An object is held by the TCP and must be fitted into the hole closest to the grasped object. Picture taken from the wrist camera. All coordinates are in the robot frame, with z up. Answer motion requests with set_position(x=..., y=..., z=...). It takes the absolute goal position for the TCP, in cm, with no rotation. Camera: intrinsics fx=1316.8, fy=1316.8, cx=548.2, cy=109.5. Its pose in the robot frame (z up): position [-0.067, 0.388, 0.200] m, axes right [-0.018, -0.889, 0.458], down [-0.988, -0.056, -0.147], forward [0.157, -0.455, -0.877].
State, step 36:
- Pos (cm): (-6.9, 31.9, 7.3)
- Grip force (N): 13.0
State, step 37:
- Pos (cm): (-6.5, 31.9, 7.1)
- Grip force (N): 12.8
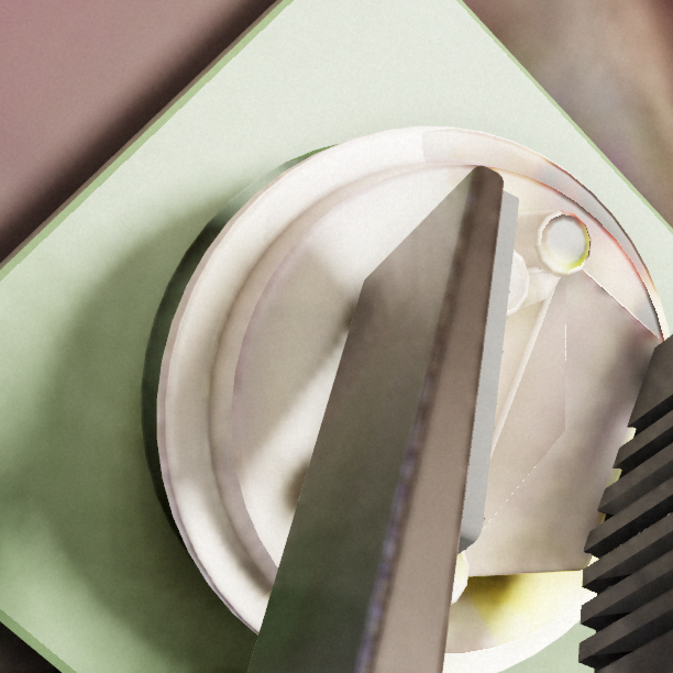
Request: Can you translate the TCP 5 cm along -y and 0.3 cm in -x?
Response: set_position(x=-6.8, y=26.9, z=7.1)

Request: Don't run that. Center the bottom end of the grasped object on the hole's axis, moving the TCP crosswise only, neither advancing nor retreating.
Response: set_position(x=-6.5, y=31.5, z=7.1)
